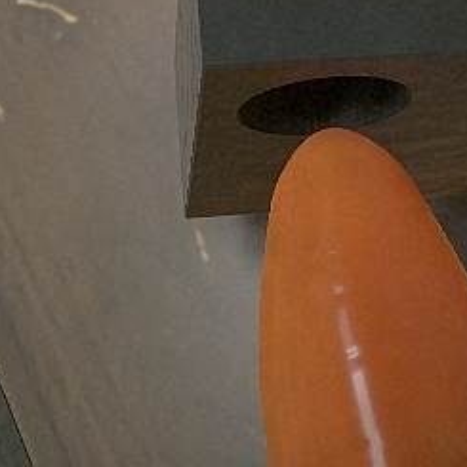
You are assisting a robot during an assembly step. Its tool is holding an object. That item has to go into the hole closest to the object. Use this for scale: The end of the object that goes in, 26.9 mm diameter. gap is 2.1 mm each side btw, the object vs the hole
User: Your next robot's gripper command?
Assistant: Tilt the object's back end 5 degrees left, pivoting on its leading end. Shift the object 5 mm to the far side. Then push it straight in.
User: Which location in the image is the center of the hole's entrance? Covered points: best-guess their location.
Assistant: [324, 107]
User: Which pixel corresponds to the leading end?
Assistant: [326, 130]
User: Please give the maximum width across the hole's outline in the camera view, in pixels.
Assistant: 177 px
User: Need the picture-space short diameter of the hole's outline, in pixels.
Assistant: 56 px
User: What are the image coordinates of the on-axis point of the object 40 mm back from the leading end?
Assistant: [379, 373]
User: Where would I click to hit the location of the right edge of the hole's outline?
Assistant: [413, 96]
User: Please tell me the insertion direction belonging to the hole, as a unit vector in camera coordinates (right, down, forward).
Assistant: [-0.11, -0.92, 0.39]
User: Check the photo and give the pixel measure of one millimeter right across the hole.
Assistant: 5.8
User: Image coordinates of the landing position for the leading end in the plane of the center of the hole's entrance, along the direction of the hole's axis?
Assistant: [323, 98]
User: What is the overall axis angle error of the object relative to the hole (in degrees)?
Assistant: 5 degrees
